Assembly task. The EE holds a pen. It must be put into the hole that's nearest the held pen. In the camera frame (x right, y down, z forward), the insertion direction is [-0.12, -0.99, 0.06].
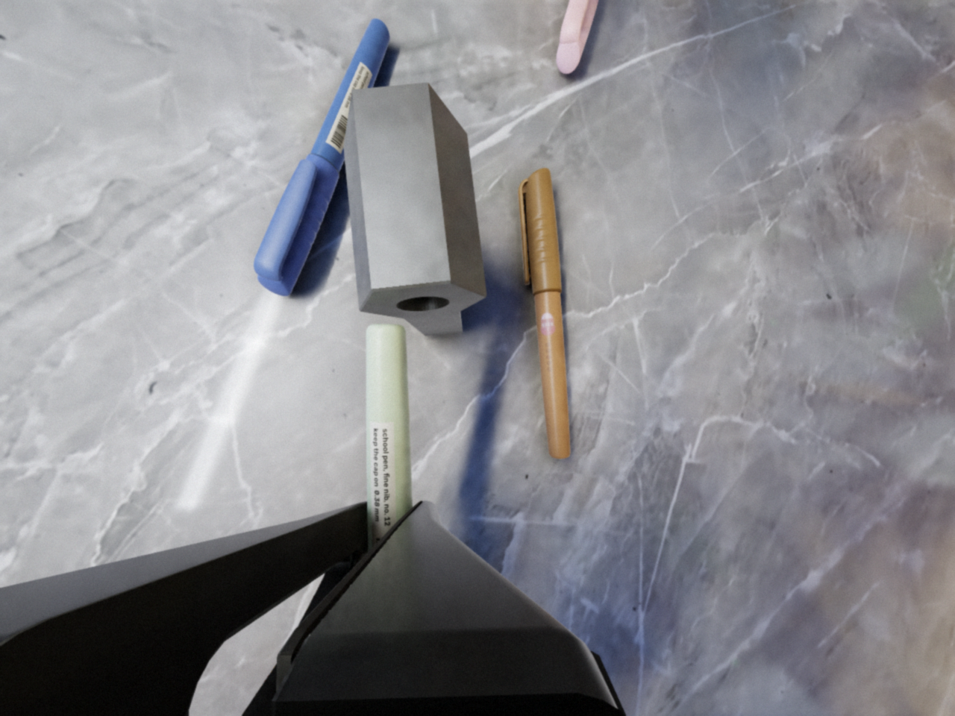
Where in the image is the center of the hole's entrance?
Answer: (423, 304)

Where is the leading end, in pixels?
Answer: (386, 323)

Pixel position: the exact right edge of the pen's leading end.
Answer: (405, 324)

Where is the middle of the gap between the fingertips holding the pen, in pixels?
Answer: (398, 518)

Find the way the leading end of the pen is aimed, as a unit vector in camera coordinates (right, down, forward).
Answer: [0.01, -1.00, -0.10]

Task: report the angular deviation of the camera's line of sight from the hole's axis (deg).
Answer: 75.0

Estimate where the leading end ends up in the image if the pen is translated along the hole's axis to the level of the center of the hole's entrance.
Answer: (384, 304)

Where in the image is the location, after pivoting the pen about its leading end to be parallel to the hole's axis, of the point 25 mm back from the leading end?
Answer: (396, 421)

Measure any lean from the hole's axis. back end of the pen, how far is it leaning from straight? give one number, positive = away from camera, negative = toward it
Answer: +10.5°

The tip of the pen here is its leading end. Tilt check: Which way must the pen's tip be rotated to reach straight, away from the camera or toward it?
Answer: The tip must be rotated 10.5° away from the camera.

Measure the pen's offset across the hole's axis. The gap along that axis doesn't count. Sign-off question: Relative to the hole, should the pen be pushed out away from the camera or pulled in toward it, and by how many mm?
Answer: Out away from the camera, 2 mm

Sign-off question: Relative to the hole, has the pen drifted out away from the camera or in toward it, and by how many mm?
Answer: In toward the camera, 2 mm

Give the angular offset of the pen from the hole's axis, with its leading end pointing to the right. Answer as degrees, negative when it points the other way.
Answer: 4.9
